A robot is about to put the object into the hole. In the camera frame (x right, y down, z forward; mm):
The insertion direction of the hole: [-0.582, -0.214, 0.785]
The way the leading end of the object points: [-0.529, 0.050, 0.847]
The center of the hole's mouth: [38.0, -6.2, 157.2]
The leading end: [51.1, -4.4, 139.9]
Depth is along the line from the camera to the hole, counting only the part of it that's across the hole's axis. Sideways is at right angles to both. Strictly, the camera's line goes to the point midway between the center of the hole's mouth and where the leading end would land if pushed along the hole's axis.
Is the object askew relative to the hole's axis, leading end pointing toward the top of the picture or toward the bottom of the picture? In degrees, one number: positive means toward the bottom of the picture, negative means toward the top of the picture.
15
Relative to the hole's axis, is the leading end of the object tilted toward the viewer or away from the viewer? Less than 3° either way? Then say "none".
away
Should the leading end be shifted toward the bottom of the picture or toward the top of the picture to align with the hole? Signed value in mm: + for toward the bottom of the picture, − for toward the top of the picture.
3
